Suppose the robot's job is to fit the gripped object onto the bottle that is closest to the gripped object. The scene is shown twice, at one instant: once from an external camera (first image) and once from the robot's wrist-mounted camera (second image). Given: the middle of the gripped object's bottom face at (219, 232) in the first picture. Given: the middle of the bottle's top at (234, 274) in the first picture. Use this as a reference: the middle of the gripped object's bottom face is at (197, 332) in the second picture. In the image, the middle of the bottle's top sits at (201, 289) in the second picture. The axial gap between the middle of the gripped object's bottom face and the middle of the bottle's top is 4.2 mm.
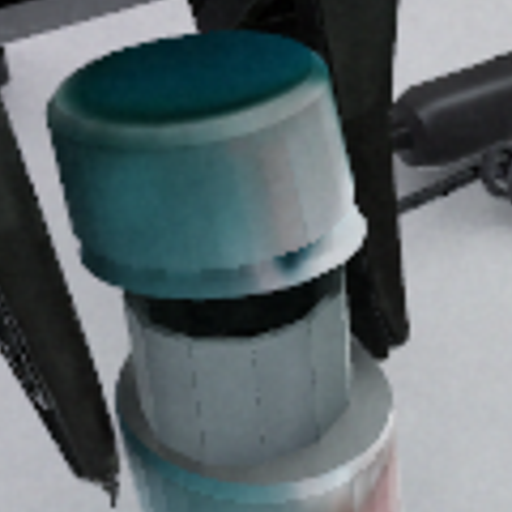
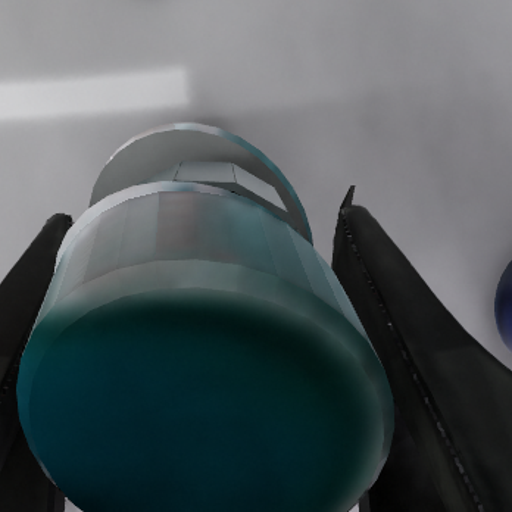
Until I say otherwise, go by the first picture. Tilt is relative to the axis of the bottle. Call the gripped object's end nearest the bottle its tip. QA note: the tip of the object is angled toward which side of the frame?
Right
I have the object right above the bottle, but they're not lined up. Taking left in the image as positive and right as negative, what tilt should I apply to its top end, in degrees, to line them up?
-2°
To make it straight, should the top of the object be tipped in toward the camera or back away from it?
It should be tipped 9 degrees in toward the camera.
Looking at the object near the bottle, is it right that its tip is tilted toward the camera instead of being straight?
Yes
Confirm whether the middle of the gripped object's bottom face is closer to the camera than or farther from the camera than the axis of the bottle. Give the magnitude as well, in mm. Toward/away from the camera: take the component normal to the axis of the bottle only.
Farther, 4.5 mm
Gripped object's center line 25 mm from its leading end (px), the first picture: (191, 62)
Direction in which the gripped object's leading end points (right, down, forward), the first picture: [0.13, 0.95, 0.30]
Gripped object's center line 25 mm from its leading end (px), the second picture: (186, 464)
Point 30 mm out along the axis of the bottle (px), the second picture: (194, 395)
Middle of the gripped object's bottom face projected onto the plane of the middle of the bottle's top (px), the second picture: (198, 320)
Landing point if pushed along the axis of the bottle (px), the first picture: (222, 257)
